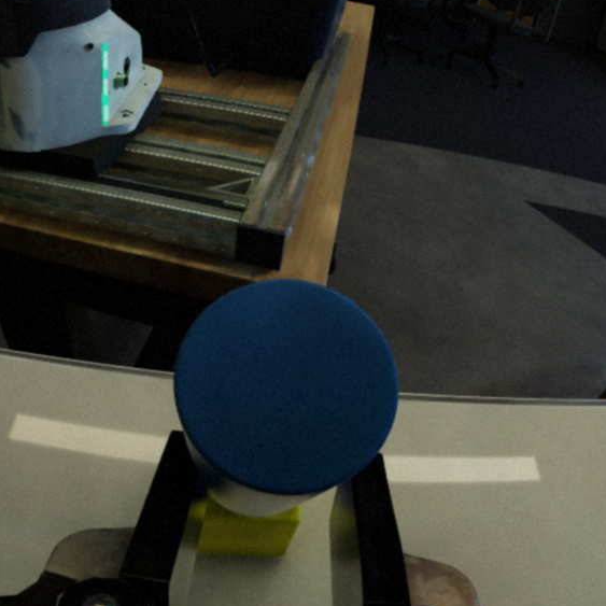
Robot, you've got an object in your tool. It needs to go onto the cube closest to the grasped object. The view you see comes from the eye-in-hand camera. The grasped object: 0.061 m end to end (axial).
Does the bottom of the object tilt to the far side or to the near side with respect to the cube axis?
Far side

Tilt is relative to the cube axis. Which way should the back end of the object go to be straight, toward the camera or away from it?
Away from the camera, by 20.4°.

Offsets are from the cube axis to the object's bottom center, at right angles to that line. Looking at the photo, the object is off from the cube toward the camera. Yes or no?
No

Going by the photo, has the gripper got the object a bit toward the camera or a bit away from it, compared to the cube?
A bit away from the camera, 1 mm.

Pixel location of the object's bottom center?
(258, 454)

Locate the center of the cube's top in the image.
(241, 468)

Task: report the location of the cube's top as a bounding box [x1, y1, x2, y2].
[180, 417, 302, 521]

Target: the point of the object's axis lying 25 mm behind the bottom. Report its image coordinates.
(268, 434)

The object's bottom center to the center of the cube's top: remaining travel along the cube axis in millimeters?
6 mm

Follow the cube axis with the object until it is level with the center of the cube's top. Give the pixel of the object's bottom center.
(255, 465)

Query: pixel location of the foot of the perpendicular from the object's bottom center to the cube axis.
(243, 457)
